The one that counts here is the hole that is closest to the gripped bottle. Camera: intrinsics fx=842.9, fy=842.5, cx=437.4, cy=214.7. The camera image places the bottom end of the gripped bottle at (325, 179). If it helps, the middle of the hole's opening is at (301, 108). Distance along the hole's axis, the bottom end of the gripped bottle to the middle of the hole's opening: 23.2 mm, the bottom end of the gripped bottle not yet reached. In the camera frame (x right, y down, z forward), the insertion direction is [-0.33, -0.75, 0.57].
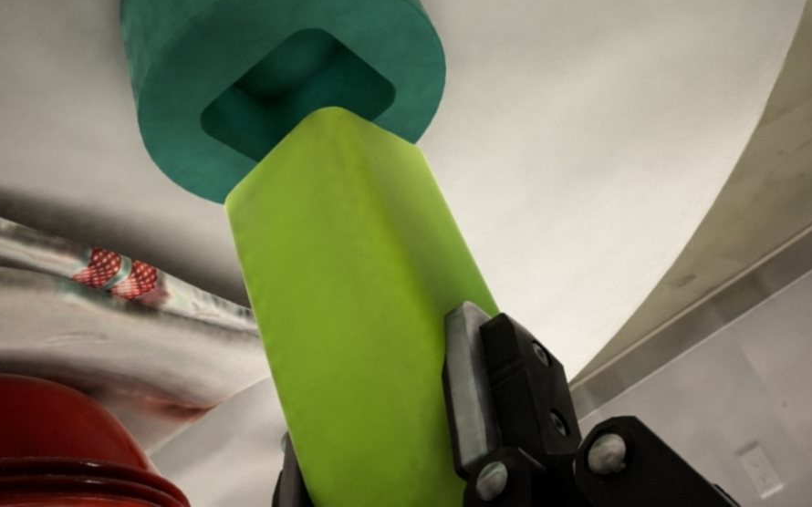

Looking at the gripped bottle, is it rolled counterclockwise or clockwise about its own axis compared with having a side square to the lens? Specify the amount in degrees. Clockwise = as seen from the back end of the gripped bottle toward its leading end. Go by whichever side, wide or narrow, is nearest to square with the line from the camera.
35 deg counterclockwise
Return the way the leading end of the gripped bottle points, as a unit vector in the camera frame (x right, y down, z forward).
[-0.34, -0.75, 0.57]
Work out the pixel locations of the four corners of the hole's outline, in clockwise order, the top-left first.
(187, 123), (310, 17), (405, 94), (293, 183)
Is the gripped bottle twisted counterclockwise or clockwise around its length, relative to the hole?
Counterclockwise
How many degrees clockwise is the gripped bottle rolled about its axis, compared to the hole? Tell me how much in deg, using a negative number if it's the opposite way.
-7
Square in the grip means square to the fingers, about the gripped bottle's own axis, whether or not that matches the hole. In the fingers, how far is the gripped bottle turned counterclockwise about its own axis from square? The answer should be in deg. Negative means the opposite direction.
3
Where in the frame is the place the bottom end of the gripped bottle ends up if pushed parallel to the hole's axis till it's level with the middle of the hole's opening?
(302, 112)
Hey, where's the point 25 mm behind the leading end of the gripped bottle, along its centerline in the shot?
(356, 262)
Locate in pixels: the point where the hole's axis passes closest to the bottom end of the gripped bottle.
(324, 175)
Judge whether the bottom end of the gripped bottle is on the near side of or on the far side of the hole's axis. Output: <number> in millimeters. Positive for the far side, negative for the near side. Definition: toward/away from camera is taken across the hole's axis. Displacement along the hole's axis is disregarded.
2
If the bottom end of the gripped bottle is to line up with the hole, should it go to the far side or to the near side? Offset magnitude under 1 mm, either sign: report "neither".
Near side
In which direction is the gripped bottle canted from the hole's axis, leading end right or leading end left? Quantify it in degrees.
1 deg left
